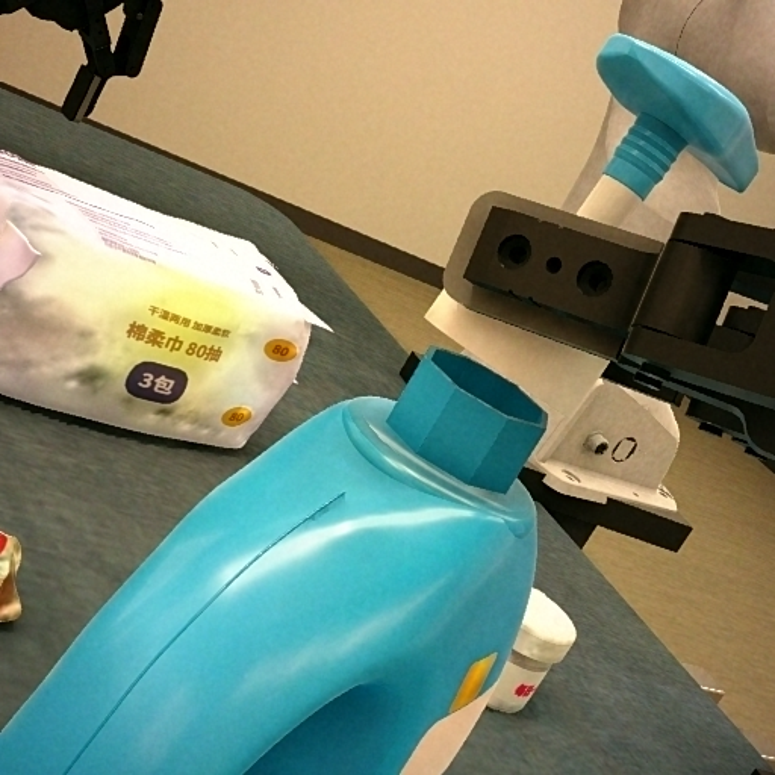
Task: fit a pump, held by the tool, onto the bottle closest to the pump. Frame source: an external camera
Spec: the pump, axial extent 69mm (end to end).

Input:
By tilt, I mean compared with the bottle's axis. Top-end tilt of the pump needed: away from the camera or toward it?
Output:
The top end needs tilting 11° toward the camera.
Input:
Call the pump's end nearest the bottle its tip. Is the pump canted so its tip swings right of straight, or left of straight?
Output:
Left
